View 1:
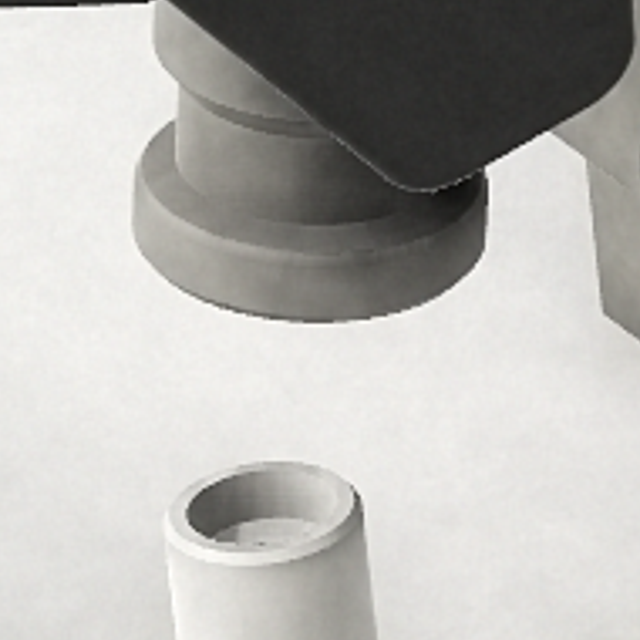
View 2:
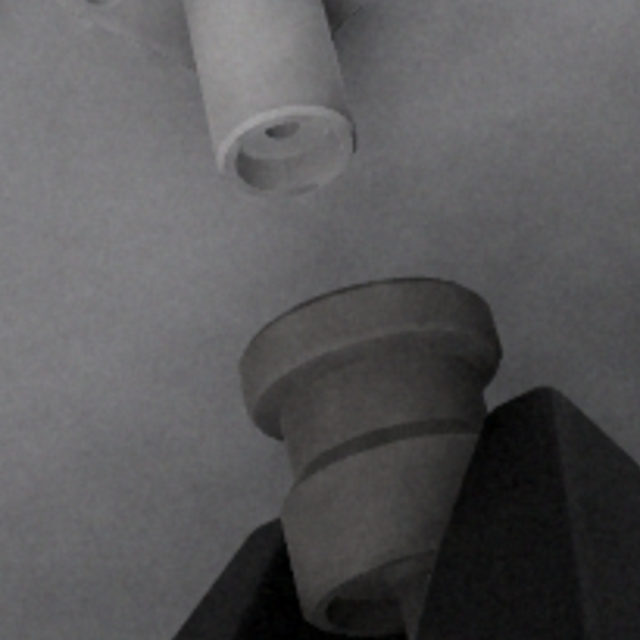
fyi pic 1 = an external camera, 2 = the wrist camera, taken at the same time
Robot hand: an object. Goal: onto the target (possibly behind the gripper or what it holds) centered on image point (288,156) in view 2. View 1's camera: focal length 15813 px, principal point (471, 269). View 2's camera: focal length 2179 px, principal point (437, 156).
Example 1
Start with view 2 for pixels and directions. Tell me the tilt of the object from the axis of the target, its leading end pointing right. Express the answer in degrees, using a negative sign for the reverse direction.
0
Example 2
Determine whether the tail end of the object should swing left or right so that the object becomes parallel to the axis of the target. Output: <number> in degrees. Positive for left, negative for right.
0
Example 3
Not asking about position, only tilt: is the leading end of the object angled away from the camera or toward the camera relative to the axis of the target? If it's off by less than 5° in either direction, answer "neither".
toward
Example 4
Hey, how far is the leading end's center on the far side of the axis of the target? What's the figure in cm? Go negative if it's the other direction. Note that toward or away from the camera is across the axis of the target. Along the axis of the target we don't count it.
0.29
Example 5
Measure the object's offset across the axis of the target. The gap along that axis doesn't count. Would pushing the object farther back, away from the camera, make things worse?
Yes
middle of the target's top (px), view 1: (261, 506)
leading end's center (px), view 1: (308, 241)
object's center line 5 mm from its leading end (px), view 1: (312, 134)
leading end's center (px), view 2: (363, 337)
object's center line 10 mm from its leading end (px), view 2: (405, 501)
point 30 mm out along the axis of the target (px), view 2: (397, 620)
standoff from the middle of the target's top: 1.14 cm
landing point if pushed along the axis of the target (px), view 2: (324, 179)
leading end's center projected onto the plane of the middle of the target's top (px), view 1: (337, 484)
